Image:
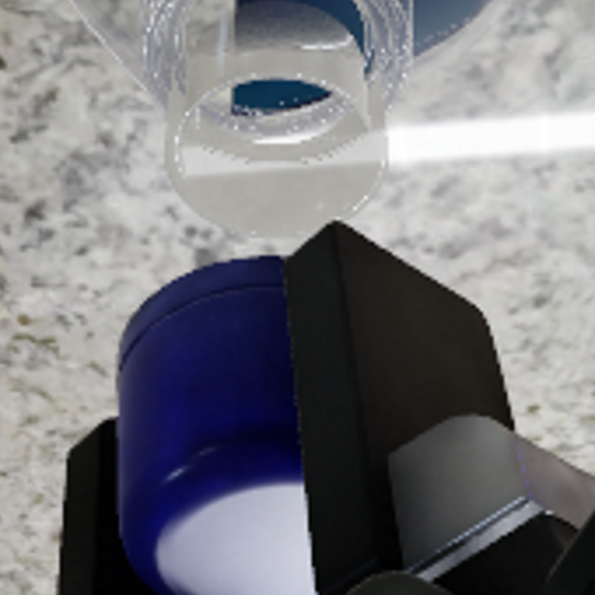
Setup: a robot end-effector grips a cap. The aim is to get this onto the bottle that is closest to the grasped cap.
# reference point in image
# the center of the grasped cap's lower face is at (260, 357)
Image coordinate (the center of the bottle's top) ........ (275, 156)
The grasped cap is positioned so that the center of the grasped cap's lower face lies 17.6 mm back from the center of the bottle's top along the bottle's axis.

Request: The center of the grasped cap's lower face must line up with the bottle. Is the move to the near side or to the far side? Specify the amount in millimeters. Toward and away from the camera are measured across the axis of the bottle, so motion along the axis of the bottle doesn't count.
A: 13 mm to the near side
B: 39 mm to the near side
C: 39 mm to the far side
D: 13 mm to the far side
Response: A
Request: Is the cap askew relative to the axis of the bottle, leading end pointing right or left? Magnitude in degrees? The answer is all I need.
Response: 5 deg left
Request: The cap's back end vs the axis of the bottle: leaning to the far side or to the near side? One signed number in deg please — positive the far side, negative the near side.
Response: +1
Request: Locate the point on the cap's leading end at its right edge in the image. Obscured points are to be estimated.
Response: (404, 350)
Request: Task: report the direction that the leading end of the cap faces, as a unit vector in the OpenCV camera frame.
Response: [-0.01, -0.58, 0.82]
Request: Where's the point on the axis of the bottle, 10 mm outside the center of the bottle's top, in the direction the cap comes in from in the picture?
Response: (276, 216)
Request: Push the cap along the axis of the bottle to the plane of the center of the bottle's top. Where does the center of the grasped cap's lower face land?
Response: (260, 244)
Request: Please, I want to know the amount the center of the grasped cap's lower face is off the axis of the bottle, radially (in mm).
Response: 14
